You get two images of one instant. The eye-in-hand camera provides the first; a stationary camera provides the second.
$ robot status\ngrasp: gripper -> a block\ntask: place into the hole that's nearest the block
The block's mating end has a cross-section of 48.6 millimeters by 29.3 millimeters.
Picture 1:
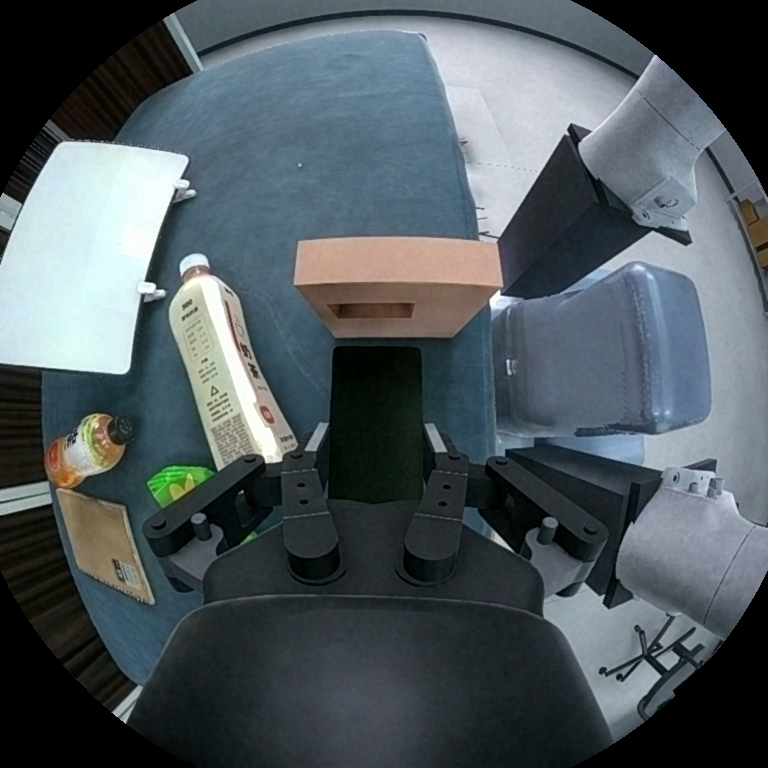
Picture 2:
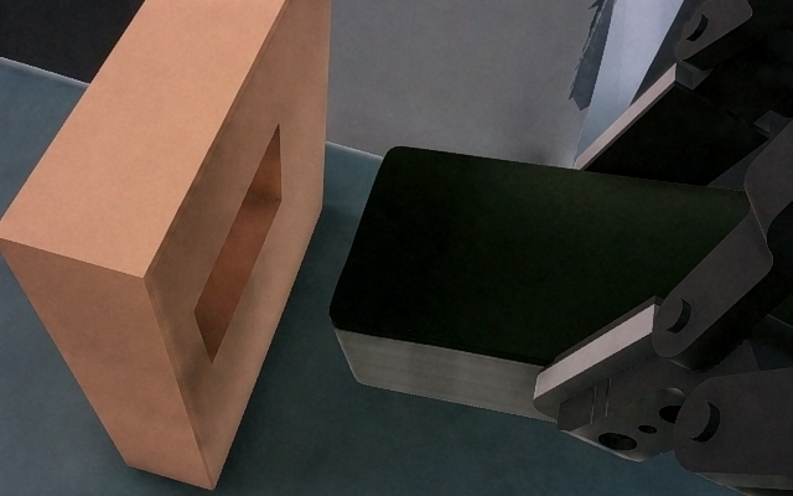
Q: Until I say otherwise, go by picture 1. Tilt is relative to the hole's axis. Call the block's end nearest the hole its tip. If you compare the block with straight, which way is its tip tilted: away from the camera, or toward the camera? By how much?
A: Away from the camera, 12 degrees
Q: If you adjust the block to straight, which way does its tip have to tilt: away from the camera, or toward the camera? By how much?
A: Toward the camera, 12 degrees
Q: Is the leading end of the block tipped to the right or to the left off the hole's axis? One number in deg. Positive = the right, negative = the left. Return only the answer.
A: 1
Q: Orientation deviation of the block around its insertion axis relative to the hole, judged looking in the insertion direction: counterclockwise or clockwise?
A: clockwise
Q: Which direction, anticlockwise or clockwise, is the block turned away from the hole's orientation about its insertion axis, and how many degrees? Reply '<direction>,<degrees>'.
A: clockwise,3
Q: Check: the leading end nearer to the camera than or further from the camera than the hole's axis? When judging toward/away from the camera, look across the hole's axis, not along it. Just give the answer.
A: nearer
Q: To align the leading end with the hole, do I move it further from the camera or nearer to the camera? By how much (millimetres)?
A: further, 1.9 mm
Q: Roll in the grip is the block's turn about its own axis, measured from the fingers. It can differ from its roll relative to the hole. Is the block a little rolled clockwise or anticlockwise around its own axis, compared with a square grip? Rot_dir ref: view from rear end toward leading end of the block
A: clockwise
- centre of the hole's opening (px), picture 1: (371, 311)
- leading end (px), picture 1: (376, 354)
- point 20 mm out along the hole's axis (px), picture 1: (371, 343)
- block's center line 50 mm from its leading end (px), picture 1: (375, 440)
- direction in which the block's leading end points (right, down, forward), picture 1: [0.01, -0.96, 0.26]
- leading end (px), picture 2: (365, 263)
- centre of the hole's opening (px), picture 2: (244, 246)
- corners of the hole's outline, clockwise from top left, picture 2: (279, 120), (281, 200), (208, 373), (193, 308)
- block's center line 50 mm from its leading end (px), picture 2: (592, 301)
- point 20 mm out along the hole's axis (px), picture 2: (329, 270)
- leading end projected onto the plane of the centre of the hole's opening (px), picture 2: (248, 231)
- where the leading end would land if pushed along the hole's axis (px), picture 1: (377, 310)
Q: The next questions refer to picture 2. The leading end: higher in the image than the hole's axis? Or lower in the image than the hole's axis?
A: higher
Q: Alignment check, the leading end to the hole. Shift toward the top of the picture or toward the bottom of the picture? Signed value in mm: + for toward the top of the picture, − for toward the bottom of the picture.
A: -3.7
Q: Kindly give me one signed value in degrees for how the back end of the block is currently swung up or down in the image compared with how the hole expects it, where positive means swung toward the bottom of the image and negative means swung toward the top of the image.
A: -6°
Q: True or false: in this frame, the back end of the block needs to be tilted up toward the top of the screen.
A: False
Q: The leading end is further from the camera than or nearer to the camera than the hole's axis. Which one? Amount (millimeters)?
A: further, 0.1 mm
